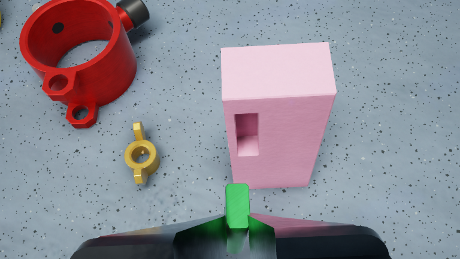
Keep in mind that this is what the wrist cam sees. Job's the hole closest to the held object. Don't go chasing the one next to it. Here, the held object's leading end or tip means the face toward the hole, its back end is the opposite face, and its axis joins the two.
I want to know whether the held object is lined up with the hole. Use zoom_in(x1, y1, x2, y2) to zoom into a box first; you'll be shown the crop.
zoom_in(150, 49, 360, 259)
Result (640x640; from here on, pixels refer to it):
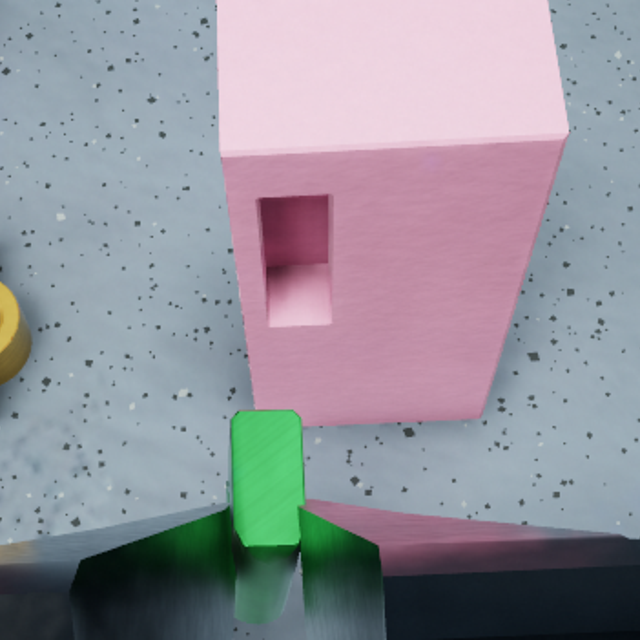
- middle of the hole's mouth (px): [297, 267]
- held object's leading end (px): [259, 460]
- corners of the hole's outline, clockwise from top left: [255, 198], [333, 194], [332, 324], [267, 327]
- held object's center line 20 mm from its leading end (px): [263, 591]
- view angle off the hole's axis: 64 degrees
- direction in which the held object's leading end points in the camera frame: [-0.03, -0.89, 0.46]
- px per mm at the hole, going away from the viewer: 2.6
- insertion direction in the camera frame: [-0.03, -0.89, 0.46]
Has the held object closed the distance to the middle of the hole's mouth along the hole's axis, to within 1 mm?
no
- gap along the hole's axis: 3.46 cm
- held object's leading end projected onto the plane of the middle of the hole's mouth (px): [252, 261]
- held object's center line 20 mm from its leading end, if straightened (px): [263, 590]
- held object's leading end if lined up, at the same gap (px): [307, 464]
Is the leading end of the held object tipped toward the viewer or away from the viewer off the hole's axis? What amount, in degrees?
0 degrees
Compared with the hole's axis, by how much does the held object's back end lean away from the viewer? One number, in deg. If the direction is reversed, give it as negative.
0
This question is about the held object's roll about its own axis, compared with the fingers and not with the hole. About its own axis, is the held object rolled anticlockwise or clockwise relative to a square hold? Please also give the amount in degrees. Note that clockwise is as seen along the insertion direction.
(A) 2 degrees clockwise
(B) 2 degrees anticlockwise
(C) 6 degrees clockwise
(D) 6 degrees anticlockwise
C
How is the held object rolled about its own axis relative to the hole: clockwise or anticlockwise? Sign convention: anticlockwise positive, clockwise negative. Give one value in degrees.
-5
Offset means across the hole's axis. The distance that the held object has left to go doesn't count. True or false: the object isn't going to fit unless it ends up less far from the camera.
False
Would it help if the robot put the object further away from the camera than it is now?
Yes
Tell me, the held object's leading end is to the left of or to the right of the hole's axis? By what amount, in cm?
left, 0.75 cm
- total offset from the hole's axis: 0.80 cm
